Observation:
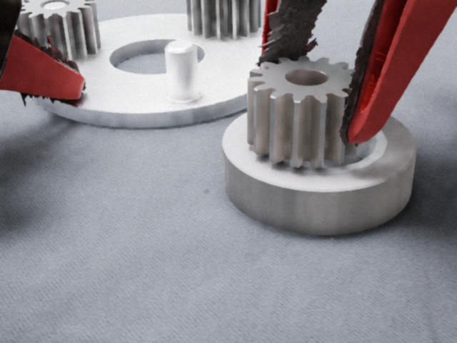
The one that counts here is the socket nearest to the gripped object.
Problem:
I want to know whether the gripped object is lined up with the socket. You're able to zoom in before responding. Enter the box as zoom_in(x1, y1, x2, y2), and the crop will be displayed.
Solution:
zoom_in(200, 60, 440, 300)
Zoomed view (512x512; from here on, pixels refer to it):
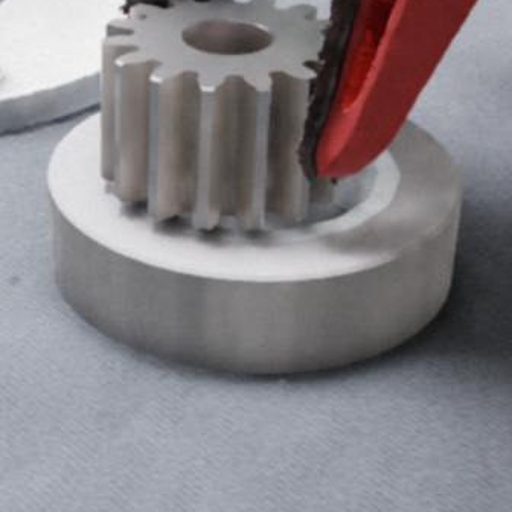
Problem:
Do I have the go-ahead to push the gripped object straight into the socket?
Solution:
Not yet. Move the gripped object 5.4 mm right and 5.2 mm away from the camera. Then push it straight in.
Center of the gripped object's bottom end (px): (221, 171)
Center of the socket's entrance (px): (252, 167)
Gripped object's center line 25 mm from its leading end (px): (227, 39)
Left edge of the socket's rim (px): (129, 163)
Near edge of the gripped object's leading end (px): (218, 232)
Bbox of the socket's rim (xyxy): [129, 113, 377, 230]
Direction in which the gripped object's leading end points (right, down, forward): [0.01, 0.86, 0.51]
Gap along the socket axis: 1.8 mm
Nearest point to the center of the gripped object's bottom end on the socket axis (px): (252, 158)
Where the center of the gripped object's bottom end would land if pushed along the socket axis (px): (221, 180)
